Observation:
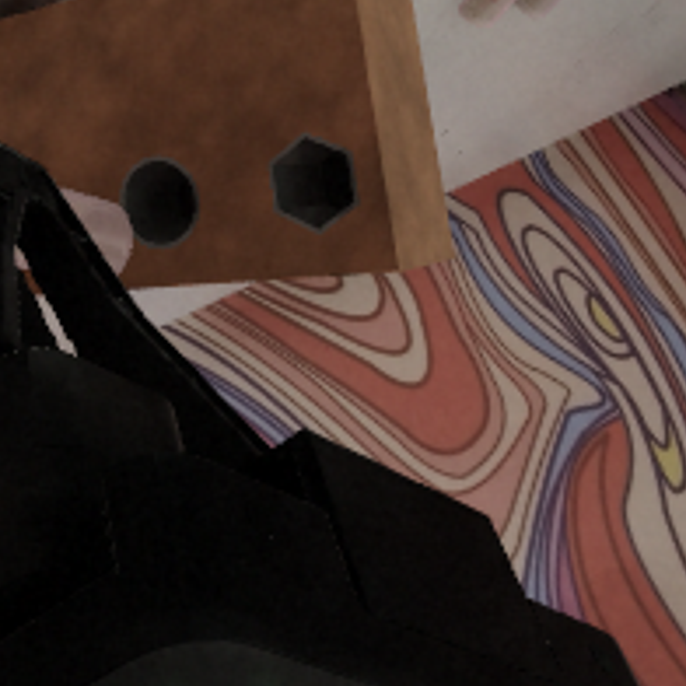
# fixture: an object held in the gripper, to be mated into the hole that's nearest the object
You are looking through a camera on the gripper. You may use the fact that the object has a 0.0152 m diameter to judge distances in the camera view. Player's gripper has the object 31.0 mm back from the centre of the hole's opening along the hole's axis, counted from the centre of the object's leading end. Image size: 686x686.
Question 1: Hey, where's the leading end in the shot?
(100, 242)
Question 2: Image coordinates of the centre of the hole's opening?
(158, 202)
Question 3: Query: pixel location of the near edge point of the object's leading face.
(132, 238)
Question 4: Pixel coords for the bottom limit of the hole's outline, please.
(163, 244)
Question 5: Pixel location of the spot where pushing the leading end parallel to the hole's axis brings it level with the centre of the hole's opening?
(189, 231)
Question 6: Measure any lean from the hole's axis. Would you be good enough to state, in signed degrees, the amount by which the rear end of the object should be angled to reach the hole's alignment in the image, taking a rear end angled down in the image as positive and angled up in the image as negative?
+15°
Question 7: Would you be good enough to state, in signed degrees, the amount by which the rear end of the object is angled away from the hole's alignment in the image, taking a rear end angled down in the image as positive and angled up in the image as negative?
-15°
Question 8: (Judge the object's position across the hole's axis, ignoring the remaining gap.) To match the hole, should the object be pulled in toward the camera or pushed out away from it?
Pushed out
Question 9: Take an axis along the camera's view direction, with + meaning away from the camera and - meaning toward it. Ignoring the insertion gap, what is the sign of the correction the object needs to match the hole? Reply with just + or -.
+
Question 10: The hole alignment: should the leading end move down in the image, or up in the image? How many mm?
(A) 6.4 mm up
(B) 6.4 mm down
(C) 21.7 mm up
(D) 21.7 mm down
A
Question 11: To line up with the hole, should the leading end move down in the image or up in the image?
up
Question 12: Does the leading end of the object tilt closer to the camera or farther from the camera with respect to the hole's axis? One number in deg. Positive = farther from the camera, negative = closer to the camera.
-6
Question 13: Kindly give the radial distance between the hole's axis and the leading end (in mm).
9.1 mm
